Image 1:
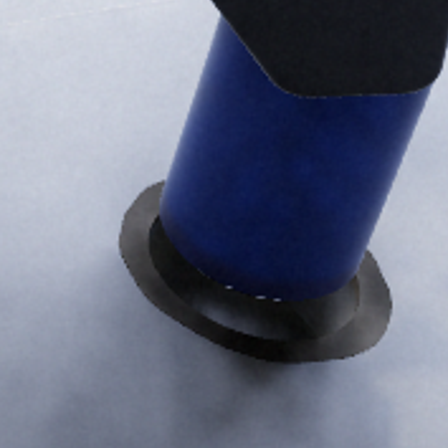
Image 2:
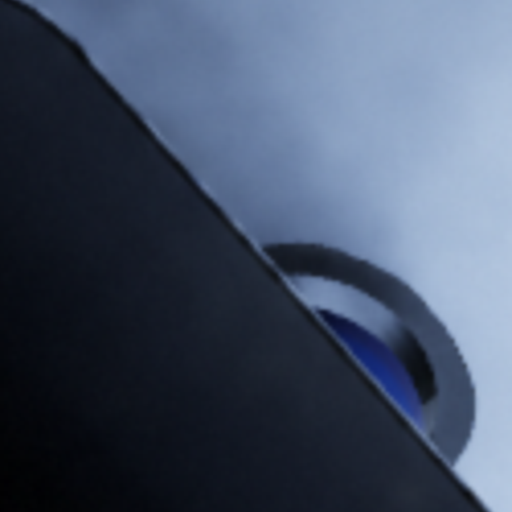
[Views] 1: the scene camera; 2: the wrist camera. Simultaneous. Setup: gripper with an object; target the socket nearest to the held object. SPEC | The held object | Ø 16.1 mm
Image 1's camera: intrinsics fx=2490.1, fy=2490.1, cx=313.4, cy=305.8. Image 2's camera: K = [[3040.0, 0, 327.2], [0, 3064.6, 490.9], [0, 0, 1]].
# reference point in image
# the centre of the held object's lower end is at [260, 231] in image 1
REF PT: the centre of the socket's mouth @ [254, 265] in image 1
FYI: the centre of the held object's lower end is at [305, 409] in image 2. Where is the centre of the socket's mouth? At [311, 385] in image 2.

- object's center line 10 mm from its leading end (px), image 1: [296, 132]
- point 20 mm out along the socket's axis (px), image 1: [337, 57]
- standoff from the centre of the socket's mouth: 3.2 mm
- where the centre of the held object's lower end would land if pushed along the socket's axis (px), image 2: [317, 380]
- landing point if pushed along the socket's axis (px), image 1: [247, 264]
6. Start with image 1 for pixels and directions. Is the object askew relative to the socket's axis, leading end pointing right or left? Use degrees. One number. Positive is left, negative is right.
-1
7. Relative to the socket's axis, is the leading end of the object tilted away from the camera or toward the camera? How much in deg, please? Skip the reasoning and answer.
4 deg away
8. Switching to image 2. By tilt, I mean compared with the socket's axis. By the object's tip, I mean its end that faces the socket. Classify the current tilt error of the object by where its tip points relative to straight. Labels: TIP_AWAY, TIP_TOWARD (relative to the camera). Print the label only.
TIP_AWAY
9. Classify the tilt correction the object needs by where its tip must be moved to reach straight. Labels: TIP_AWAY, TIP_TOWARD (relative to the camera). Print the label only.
TIP_TOWARD
